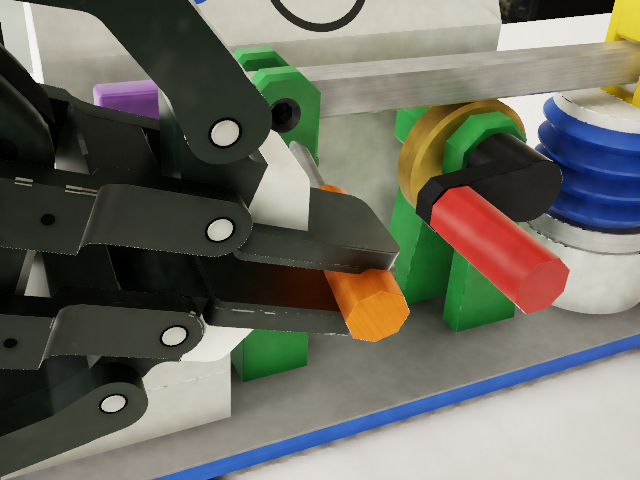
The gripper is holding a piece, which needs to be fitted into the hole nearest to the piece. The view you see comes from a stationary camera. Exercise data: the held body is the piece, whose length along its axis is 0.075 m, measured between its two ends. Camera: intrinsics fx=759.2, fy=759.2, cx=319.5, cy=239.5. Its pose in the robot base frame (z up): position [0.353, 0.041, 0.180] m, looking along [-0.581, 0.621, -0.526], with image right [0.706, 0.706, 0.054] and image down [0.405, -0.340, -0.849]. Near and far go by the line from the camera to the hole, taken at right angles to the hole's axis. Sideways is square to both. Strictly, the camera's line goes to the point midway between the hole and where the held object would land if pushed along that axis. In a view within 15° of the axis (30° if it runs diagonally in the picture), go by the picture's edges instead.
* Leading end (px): (293, 145)
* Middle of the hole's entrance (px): (283, 115)
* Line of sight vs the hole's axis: 32°
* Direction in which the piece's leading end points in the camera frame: [-0.26, -0.57, 0.78]
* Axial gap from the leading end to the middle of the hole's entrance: 5.6 mm
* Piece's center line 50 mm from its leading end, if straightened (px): (376, 232)
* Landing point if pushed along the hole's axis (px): (286, 137)
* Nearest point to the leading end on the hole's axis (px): (291, 123)
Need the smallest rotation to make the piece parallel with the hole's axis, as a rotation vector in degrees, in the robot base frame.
[-1, -3, 9]
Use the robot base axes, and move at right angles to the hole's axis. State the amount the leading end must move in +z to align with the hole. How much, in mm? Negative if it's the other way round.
6.7
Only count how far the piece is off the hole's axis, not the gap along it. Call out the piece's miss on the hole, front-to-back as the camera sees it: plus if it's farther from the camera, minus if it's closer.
+5.8 mm
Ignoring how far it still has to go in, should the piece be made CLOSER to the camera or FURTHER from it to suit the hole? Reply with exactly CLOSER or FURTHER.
CLOSER
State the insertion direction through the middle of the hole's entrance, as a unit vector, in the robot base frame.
[-0.93, 0.36, 0.00]
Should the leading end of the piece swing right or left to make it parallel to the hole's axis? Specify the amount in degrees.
Left, 9°
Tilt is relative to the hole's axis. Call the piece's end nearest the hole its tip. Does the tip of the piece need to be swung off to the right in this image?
No.
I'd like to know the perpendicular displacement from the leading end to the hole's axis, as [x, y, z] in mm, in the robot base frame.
[-0.4, -1.0, 6.7]
